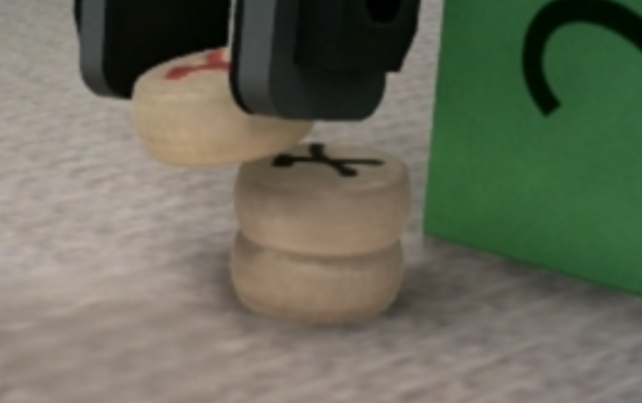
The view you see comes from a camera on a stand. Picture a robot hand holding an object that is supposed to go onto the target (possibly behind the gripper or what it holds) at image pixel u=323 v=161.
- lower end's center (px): (230, 140)
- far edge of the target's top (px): (321, 139)
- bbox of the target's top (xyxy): [238, 139, 408, 187]
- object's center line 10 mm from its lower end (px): (219, 67)
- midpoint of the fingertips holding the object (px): (230, 50)
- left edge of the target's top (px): (238, 161)
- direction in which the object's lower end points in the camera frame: [0.16, 0.89, 0.43]
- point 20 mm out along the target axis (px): (327, 14)
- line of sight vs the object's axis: 73°
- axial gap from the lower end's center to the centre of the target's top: 4 mm
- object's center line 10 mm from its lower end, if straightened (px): (230, 66)
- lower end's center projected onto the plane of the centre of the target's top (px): (230, 166)
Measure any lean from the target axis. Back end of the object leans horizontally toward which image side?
Left
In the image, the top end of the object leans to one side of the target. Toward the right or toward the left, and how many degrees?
Toward the left, 9°
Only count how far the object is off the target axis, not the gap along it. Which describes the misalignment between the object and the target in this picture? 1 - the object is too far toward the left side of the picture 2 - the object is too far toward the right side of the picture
1
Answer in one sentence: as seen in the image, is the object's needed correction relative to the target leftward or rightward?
Its needed correction is rightward.
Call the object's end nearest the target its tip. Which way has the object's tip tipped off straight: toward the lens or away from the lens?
Away from the lens, by 2°.
